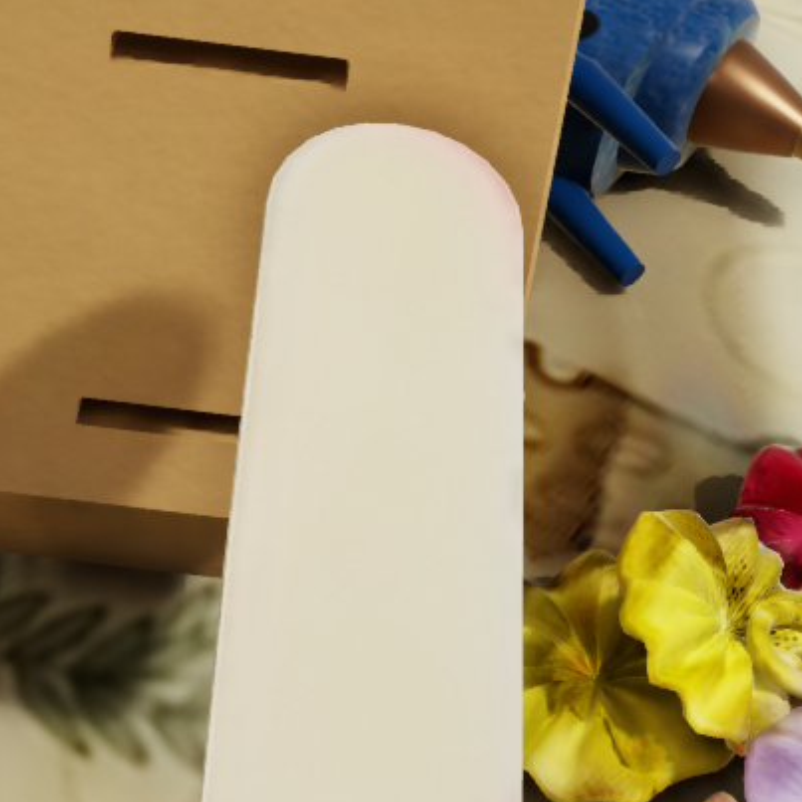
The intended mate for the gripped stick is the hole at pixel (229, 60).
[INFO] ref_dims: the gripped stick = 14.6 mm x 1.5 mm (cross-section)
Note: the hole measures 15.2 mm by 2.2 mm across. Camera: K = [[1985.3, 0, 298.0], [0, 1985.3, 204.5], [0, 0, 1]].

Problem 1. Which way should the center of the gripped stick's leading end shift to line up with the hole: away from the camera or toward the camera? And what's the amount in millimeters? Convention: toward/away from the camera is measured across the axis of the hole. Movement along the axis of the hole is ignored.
toward, 0.1 mm

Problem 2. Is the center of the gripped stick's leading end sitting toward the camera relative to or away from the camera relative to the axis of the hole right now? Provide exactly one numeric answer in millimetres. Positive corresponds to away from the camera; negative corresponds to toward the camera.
0.1

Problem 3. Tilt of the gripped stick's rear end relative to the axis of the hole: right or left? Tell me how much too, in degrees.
left, 2°

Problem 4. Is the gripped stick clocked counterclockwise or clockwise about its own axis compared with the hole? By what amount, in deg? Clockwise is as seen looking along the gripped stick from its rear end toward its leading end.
0°

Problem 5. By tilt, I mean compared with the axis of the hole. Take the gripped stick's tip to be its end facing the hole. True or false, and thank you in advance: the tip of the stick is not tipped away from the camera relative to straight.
True

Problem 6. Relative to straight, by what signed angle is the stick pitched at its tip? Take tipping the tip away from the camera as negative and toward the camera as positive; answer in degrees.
+26°
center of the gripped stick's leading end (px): (399, 131)
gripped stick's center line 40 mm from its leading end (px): (360, 775)
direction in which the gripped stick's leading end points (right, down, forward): [0.08, -0.75, 0.65]
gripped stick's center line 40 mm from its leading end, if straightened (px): (423, 491)
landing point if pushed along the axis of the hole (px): (395, 69)
